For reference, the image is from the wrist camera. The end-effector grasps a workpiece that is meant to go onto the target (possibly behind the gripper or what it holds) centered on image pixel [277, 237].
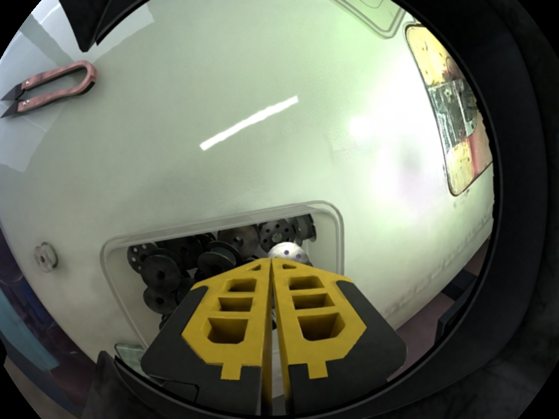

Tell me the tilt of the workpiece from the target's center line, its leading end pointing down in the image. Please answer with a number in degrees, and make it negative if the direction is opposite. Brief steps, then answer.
Leading end at [286, 262]
10 mm back along its center line: [288, 267]
If it were straight, that would be at [292, 271]
The difference has a component of 4.3 px up in the image
At about 1.85 px/mm, that's 4.3 / 1.85 = 2.3 mm
Its back end leans asin(2.3 / 10) = 13° that way, so its leading end points down in the image
Final answer: 13

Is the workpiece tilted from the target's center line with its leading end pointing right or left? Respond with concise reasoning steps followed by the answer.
Leading end at [286, 262]
10 mm back along its center line: [288, 267]
If it were straight, that would be at [292, 271]
The difference has a component of 3.6 px left
At about 2.07 px/mm, that's 3.6 / 2.07 = 1.7 mm
Its back end leans asin(1.7 / 10) = 10° that way, so its leading end points right
Final answer: right

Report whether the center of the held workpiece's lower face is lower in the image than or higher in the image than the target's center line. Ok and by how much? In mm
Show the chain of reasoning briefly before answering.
Leading end at [286, 262], target at [277, 237]
Gap along the axis ≈ 14.7 mm
Pushed straight on, it lands at [279, 250]
Its miss has a component of 13.2 px down in the image
Scale that way ≈ 1.64 px/mm
Offset = 13.2 / 1.64 = 8.0 mm
Final answer: lower, 8.0 mm
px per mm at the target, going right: 1.8
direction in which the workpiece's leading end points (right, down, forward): [-0.07, 0.00, 1.00]
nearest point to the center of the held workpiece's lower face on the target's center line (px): [284, 248]
